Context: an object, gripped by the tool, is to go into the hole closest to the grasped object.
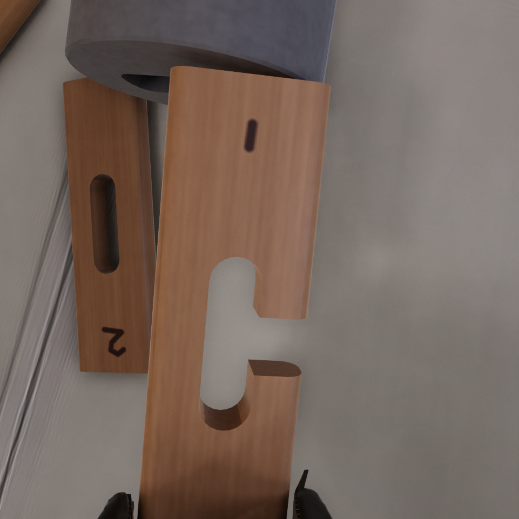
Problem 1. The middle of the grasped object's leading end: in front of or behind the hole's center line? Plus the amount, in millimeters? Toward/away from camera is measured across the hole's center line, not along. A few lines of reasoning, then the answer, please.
Leading end at (251,80), hole at (196,87)
Gap along the axis ≈ 2.1 mm
Pushed straight in, it lands at (253,67)
Its miss has a component of 28.6 px toward the viewer
Scale that way ≈ 1.36 px/mm
Offset = 28.6 / 1.36 = 21.0 mm
=> 21.0 mm in front

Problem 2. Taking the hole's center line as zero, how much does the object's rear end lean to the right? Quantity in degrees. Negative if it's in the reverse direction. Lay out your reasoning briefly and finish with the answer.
Leading end at (251,80)
50 mm back along its center line: (226,359)
If it were straight, that would be at (209,359)
The difference has a component of 16.9 px to the right
At about 5.5 px/mm, that's 16.9 / 5.5 = 3.1 mm
Its rear end leans asin(3.1 / 50) = 4° that way, so its leading end points to the left
=> +4

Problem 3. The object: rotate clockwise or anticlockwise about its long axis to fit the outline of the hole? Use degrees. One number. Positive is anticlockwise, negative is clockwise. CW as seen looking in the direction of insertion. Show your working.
Across its leading end, its midline runs from (170,70) to (328,89)
Matched to the hole, that would run from (178,79) to (331,80)
So it's rolled about 25° clockwise
=> +25
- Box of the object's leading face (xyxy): [170, 65, 329, 92]
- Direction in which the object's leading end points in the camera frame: [0.09, -0.99, -0.09]
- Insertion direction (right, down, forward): [0.15, -0.99, -0.06]
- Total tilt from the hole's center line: 4 degrees
